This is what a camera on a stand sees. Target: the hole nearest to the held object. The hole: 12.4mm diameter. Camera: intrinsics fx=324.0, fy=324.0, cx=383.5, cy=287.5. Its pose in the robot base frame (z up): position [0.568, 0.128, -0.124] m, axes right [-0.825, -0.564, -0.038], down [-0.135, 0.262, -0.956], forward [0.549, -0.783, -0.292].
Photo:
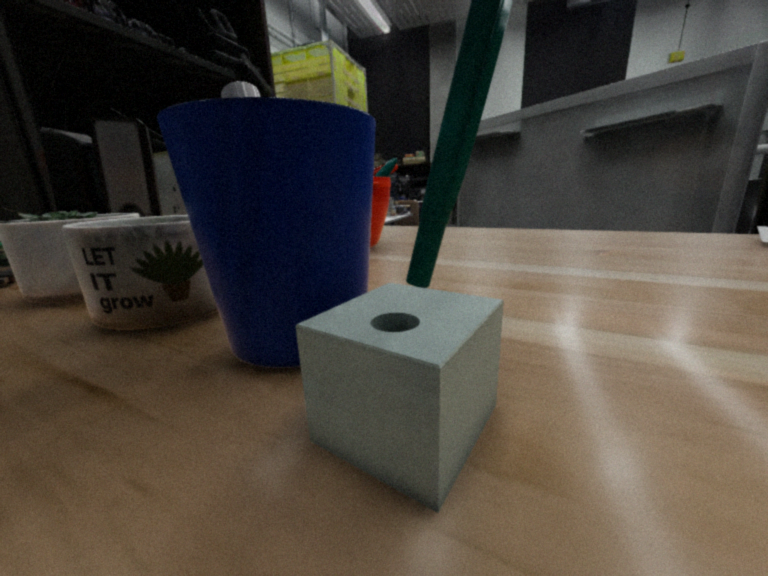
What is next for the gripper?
Tilt the held object's top 15.0 degrees to the left and 5.6 degrees toward the viewer, pivoting on its leading end. Move the held object 6 mm to the left and 2 mm toward the viewer. Then slide it straight in.

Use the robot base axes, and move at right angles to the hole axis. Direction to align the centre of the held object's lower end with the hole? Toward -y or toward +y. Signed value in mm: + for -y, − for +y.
-5

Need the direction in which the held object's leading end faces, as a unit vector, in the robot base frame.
[0.17, 0.21, -0.96]

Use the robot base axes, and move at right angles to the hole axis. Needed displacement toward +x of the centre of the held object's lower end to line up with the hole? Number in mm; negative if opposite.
4

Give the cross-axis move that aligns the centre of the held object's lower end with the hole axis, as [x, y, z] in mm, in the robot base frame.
[3.7, 4.9, 0.0]

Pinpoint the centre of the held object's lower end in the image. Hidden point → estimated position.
(417, 285)

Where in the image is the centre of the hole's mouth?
(395, 321)

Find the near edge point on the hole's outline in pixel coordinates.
(394, 332)

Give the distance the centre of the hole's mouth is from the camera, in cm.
8.2 cm

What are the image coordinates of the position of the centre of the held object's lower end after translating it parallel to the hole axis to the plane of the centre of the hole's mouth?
(417, 317)

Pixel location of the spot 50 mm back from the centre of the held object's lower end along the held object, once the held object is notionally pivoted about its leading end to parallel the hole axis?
(415, 50)

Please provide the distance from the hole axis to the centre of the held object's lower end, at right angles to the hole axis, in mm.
6 mm
